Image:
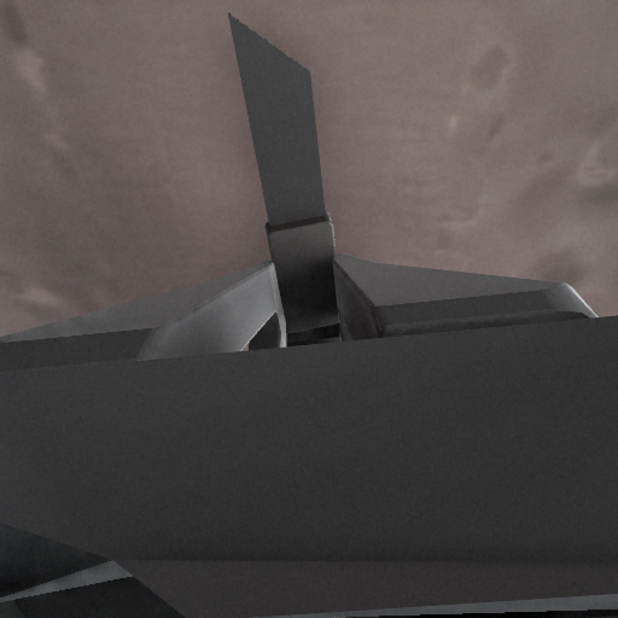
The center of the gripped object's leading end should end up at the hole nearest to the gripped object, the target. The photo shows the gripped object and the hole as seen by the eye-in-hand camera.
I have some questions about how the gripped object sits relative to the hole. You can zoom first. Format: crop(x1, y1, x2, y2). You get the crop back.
crop(180, 110, 470, 400)
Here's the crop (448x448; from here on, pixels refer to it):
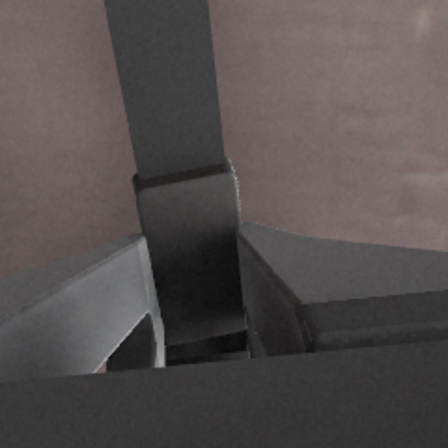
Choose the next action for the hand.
Roll the gripped object 7° clockwise, as seen from its tail end. Then slide it straight in.
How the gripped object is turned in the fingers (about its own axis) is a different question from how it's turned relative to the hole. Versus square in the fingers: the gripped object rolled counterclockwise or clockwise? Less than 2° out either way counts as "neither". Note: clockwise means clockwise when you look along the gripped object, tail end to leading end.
counterclockwise
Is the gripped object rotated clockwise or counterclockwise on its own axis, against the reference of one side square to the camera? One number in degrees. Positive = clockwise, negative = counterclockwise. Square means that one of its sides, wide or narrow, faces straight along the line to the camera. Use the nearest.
-5
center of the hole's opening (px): (207, 332)
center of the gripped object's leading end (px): (206, 329)
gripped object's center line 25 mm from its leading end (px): (186, 201)
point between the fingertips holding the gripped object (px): (198, 267)
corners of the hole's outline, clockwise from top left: (147, 317), (263, 304), (271, 348), (148, 362)
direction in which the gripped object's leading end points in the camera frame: [0.11, 0.73, 0.67]
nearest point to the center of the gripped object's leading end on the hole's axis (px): (207, 326)
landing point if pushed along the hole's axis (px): (206, 335)
